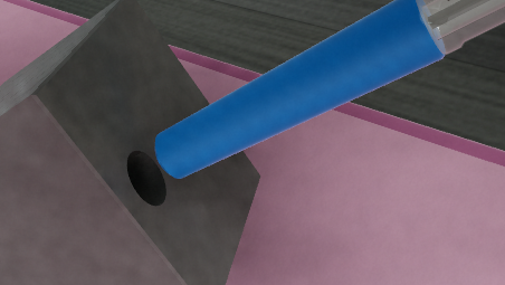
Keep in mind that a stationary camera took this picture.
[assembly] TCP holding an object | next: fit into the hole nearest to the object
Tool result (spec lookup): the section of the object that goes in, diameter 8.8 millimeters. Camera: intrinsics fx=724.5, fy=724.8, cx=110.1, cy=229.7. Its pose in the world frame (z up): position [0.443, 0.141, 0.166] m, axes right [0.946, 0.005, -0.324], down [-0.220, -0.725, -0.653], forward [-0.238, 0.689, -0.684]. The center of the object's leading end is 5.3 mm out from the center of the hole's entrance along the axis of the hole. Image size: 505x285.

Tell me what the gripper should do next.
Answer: Move the object 1.4 mm toward the bottom of the picture and 0.6 mm further from the camera. Then guide it straight in.
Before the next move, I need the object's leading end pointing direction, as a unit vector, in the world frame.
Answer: [-0.92, 0.14, -0.38]
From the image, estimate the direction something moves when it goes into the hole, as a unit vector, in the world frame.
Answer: [-0.91, 0.14, -0.40]
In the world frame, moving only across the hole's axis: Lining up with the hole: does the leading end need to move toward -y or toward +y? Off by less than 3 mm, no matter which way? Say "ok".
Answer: ok
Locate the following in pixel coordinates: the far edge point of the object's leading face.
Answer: (177, 152)
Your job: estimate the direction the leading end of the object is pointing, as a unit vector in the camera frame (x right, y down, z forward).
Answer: [-0.74, 0.35, 0.57]
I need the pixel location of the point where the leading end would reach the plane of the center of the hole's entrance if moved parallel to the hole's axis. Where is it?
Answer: (141, 171)
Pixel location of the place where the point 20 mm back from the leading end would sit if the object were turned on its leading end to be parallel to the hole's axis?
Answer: (278, 98)
